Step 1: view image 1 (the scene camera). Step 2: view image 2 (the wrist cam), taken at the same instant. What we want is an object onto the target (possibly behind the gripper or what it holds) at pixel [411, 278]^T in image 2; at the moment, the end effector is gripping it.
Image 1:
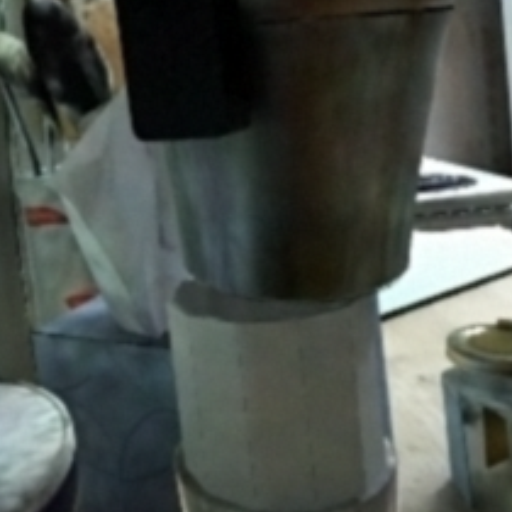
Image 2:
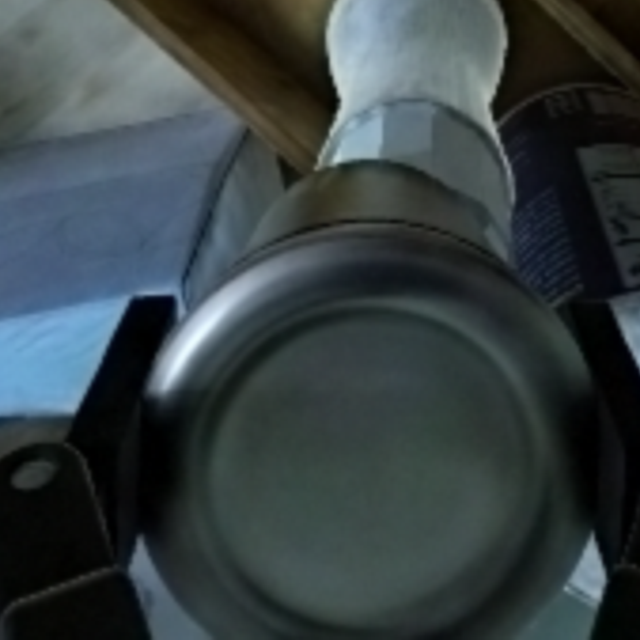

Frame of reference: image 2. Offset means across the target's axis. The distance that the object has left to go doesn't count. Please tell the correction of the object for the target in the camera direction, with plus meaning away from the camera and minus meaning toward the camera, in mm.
+1.8 mm
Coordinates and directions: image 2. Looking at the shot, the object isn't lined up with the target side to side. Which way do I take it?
Right
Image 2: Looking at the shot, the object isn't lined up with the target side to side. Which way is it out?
Left
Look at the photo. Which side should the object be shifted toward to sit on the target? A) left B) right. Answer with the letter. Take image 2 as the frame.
B
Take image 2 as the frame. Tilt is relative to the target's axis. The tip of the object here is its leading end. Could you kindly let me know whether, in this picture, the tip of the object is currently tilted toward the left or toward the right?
The tip is tilted toward the left.
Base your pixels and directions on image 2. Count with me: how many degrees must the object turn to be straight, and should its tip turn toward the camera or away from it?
7 degrees, toward the camera.
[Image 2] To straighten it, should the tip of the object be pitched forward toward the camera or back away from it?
The tip should be pitched forward toward the camera.
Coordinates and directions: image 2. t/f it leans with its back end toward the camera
true
